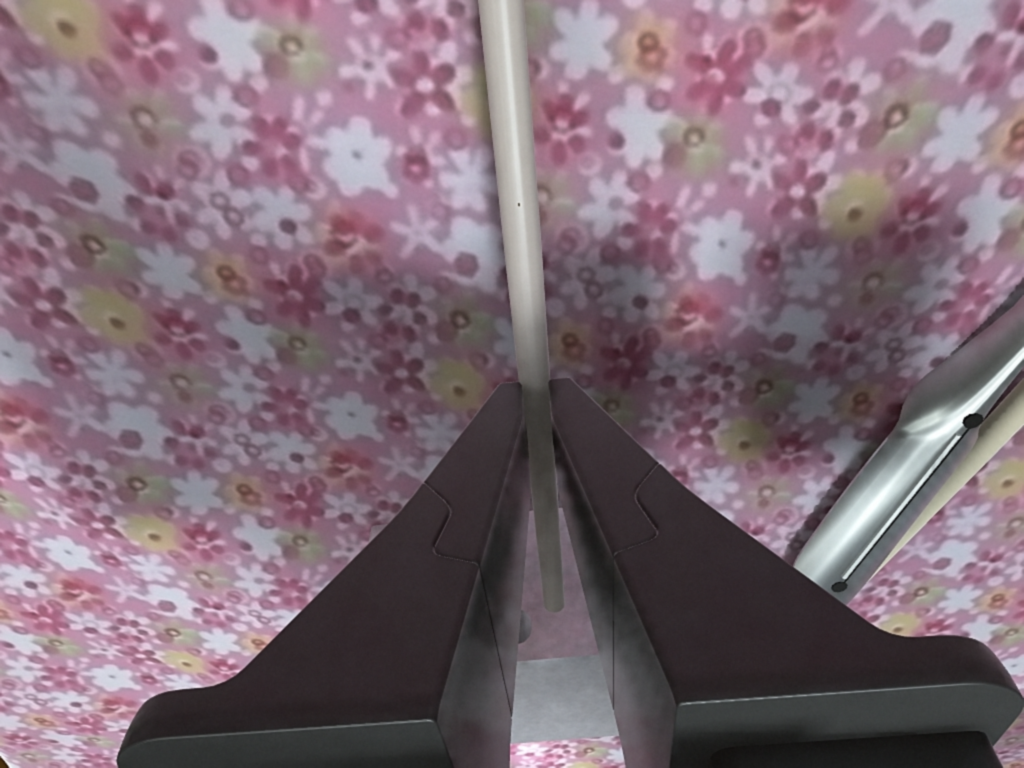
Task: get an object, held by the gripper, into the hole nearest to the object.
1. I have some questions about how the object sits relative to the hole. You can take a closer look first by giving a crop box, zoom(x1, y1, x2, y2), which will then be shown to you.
zoom(400, 480, 640, 720)
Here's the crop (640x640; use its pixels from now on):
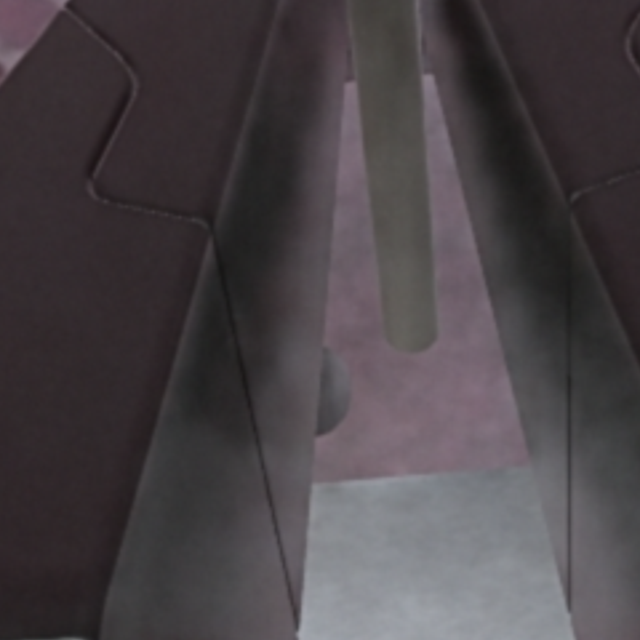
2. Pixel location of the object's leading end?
(412, 336)
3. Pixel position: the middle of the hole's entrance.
(296, 391)
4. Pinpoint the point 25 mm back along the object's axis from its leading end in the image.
(389, 82)
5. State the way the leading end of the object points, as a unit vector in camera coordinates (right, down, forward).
[0.09, 0.88, 0.47]
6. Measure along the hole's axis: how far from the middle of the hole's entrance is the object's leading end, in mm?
9 mm
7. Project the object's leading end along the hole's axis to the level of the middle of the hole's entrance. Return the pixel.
(420, 406)
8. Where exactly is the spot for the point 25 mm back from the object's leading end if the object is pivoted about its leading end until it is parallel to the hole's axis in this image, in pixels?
(386, 122)
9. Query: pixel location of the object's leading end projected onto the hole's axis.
(283, 321)
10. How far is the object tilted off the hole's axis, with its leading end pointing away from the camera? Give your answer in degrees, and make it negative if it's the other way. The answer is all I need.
-9.1
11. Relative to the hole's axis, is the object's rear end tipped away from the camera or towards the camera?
Away
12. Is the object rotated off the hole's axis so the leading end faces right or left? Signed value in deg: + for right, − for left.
-1.9
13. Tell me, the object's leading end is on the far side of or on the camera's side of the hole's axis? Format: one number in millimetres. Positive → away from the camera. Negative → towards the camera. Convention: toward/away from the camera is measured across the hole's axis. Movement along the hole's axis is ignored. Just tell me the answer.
-3
